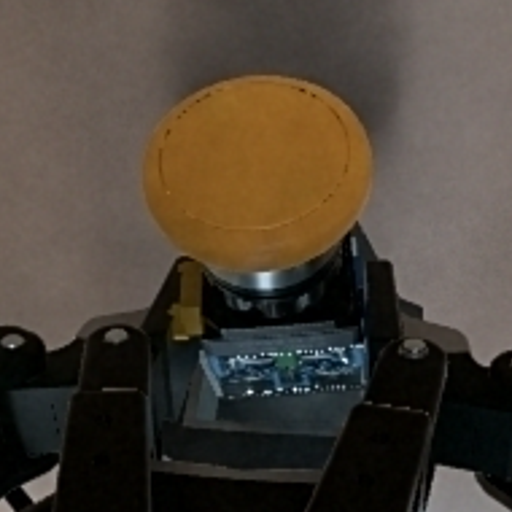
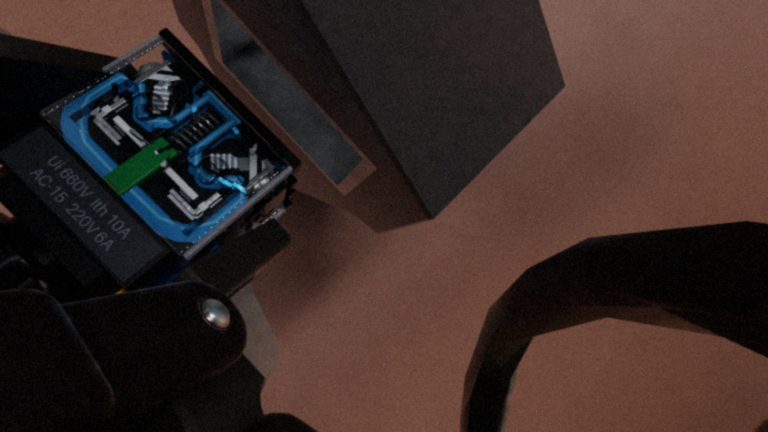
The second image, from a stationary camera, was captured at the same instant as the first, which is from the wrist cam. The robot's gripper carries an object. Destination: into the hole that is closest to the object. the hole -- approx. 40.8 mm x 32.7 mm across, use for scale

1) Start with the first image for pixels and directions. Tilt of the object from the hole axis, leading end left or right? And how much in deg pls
Right, 1°

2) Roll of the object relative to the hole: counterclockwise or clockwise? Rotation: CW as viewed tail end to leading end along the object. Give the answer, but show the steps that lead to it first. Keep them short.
Across its leading end, its midline runs from (218, 349) to (362, 338)
Matched to the hole, that would run from (219, 340) to (362, 346)
So it's rolled about 8° counterclockwise
Answer: Counterclockwise

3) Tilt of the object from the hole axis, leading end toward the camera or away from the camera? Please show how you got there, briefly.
If it were straight, the object would be seen about 33° from end-on
It's seen about 24° from end-on
Its tail end leans 33 - 24 = 9° toward the camera, so its leading end points away from the camera
Answer: Away

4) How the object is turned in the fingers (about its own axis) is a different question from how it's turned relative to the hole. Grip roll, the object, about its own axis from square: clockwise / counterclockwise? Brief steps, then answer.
Across its leading end, its midline runs from (218, 349) to (362, 338)
Square in the fingers, that would run from (218, 341) to (362, 345)
So it's rolled about 7° counterclockwise
Answer: Counterclockwise

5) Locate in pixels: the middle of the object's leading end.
(290, 344)

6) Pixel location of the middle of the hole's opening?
(282, 369)

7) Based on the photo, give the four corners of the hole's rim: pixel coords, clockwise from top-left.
(214, 315), (362, 320), (359, 427), (195, 418)

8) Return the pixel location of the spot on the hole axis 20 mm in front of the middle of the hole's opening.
(275, 328)

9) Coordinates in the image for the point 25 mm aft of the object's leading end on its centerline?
(281, 299)

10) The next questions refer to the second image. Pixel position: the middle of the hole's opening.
(283, 104)

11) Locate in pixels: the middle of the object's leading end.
(236, 128)

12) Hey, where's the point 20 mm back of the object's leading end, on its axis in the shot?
(158, 187)

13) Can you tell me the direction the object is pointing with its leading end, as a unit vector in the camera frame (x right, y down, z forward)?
[0.66, -0.65, 0.38]

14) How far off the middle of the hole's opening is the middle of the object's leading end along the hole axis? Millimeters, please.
10.8 mm

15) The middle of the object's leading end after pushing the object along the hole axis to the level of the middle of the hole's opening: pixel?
(274, 96)

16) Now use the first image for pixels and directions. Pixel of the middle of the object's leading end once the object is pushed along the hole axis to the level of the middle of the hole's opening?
(293, 366)

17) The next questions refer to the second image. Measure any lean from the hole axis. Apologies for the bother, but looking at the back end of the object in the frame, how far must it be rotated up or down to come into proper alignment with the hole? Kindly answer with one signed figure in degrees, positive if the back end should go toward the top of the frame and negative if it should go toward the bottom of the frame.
-2°

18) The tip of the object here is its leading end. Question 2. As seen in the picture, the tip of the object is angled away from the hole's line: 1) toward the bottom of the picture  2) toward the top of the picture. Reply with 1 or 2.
1
